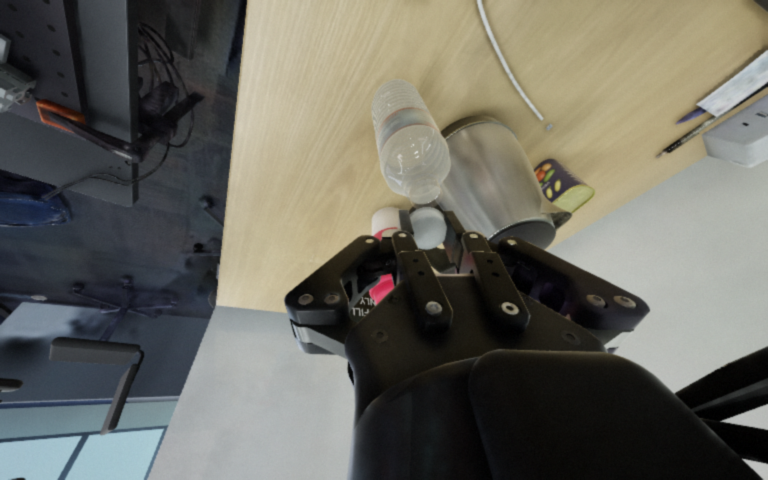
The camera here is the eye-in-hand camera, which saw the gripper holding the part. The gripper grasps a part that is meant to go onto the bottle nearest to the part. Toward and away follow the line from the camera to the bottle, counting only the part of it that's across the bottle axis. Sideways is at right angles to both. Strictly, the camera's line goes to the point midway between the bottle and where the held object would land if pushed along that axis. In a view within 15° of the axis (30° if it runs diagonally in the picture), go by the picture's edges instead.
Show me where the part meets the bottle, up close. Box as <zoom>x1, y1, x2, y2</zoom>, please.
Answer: <zoom>360, 150, 470, 260</zoom>
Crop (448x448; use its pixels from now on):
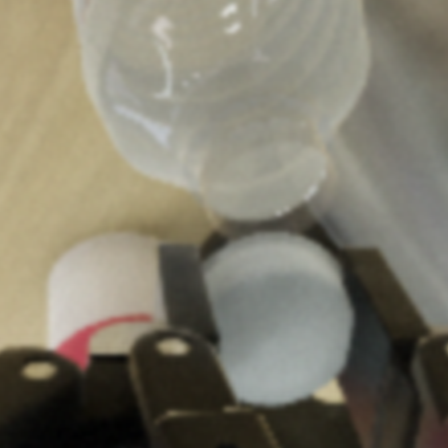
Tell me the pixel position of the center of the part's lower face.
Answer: (266, 307)
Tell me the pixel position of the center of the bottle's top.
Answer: (263, 172)
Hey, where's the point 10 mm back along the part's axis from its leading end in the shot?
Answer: (274, 335)
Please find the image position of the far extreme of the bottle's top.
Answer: (276, 217)
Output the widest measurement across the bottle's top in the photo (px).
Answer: 131 px
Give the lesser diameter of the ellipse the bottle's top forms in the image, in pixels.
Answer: 96 px
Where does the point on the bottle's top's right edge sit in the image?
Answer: (326, 150)
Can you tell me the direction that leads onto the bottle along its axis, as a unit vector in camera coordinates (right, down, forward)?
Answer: [-0.10, -0.76, 0.64]
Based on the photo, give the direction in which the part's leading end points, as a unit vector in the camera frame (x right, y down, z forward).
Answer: [0.01, -0.54, 0.84]
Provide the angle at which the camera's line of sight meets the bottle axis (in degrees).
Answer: 41 degrees
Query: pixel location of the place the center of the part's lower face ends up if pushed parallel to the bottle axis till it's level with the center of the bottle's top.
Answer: (231, 191)
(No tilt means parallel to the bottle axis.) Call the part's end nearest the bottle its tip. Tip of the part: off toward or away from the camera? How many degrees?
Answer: Away, 19°
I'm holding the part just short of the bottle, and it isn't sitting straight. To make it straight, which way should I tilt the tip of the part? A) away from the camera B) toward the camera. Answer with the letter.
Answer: B
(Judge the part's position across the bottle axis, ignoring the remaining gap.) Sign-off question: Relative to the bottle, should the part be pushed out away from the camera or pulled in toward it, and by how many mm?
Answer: In toward the camera, 2 mm
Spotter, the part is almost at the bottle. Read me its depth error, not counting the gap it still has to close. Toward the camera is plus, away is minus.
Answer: -2 mm
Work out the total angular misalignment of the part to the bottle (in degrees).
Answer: 19 degrees
